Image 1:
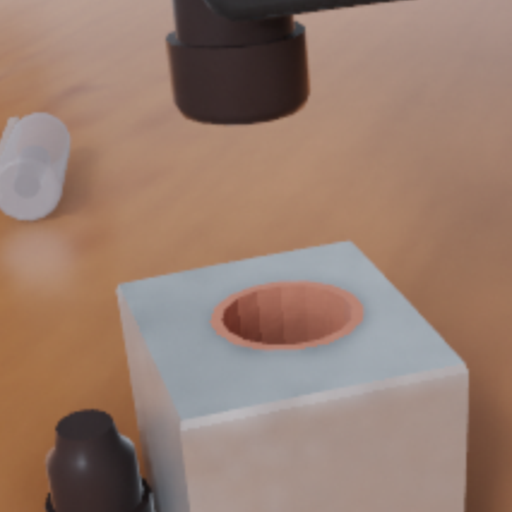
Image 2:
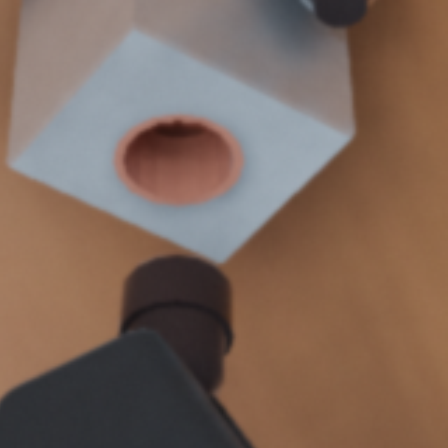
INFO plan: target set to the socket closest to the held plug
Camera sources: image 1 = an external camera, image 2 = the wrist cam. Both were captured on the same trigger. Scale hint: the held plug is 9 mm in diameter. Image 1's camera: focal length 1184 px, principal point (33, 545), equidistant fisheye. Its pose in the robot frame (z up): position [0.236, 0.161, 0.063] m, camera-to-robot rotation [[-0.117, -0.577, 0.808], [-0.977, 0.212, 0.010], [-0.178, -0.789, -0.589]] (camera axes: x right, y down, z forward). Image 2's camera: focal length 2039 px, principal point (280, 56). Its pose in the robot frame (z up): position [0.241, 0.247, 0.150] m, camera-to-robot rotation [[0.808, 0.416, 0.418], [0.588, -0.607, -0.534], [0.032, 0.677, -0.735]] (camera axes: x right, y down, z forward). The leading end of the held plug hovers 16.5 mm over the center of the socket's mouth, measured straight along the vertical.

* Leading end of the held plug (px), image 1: (243, 111)
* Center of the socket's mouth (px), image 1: (287, 313)
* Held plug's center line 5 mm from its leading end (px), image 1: (236, 40)
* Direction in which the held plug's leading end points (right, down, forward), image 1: [0.16, 0.79, 0.59]
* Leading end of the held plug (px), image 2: (177, 283)
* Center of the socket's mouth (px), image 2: (178, 161)
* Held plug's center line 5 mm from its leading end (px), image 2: (176, 331)
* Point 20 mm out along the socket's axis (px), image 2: (177, 337)
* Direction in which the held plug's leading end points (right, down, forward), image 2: [-0.02, -0.69, 0.73]
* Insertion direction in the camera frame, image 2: [-0.03, -0.68, 0.74]
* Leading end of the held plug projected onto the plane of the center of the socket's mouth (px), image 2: (178, 140)
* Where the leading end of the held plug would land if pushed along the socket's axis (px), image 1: (265, 327)

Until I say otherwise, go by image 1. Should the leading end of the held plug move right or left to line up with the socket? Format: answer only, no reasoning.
Right

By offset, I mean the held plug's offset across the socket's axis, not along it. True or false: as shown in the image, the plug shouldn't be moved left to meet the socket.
True

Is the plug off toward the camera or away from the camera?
toward the camera

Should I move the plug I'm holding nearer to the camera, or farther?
I should move it farther.

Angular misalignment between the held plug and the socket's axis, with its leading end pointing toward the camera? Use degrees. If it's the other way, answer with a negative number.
0.2
